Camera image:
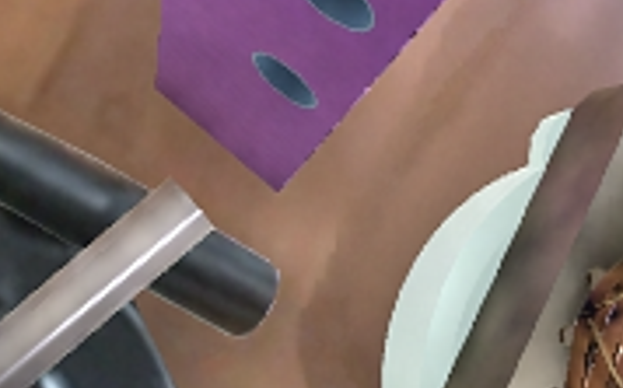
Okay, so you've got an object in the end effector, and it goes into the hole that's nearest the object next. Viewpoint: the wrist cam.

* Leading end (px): [192, 202]
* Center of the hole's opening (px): [284, 80]
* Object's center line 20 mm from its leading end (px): [88, 290]
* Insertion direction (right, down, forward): [0.67, -0.72, 0.17]
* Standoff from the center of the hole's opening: 24.8 mm
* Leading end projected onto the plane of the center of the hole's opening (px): [300, 80]
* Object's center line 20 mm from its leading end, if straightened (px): [101, 305]
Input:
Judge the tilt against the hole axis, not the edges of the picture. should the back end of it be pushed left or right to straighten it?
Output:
right
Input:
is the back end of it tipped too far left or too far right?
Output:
left
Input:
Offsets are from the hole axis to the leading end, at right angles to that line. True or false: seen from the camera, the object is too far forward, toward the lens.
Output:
True
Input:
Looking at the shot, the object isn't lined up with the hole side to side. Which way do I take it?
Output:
Left
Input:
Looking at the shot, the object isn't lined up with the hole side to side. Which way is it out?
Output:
Right
